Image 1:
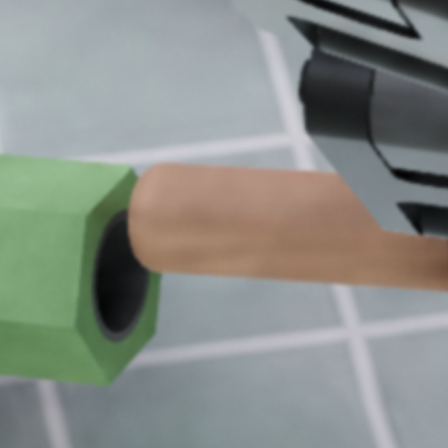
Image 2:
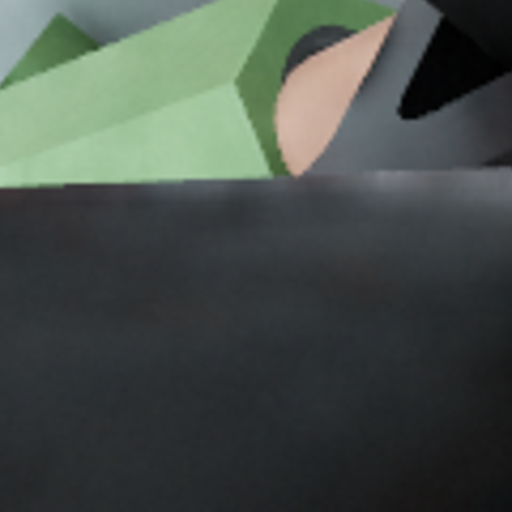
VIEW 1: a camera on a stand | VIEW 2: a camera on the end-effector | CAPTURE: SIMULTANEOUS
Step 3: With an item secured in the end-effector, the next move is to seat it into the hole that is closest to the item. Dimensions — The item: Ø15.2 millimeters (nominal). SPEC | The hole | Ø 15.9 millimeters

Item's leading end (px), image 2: (321,143)

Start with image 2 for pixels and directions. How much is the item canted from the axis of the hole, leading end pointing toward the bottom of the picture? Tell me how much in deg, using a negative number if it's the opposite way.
5

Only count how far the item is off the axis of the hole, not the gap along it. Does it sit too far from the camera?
No.

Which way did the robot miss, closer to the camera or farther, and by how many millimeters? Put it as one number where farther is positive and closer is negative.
-10 mm
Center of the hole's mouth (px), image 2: (348,114)
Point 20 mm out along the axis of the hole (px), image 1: (252,288)
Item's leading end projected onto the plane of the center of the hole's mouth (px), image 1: (110,213)
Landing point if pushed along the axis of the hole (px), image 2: (287,154)
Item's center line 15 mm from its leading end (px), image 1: (243,222)
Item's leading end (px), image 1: (140,216)
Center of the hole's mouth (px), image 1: (121,275)

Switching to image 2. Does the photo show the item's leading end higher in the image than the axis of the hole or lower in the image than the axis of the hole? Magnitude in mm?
2 mm lower

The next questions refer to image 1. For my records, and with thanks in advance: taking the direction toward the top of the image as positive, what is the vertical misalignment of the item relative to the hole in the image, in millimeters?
+9 mm

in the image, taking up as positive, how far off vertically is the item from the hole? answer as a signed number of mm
+9 mm
